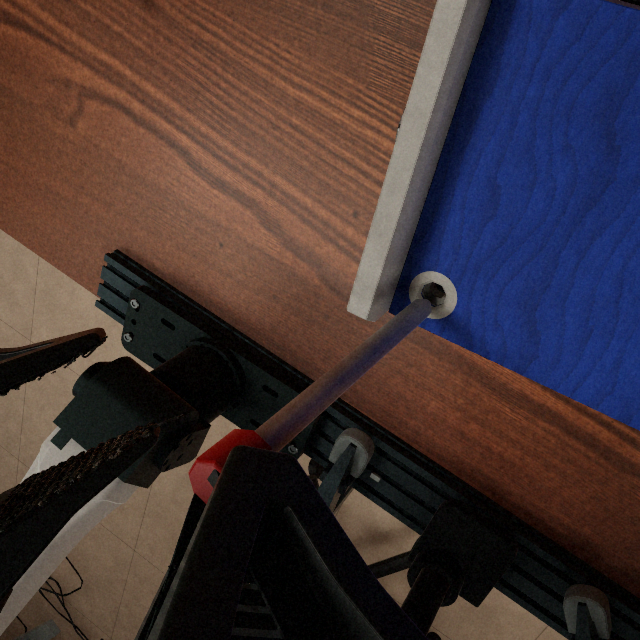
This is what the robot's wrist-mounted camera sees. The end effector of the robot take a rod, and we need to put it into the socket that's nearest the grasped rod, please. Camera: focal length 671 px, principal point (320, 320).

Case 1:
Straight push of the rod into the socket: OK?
No. Shift the rod 1.0 mm to the right and 2.4 mm toward the top of the picture. Then guide it straight in.
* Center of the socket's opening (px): (432, 295)
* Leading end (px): (426, 303)
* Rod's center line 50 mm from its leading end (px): (364, 357)
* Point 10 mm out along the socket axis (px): (422, 304)
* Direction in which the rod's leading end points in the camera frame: [0.50, -0.34, 0.80]
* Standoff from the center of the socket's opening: 2.8 mm
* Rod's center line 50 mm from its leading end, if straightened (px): (368, 361)
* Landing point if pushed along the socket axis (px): (429, 301)
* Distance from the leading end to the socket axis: 2.6 mm
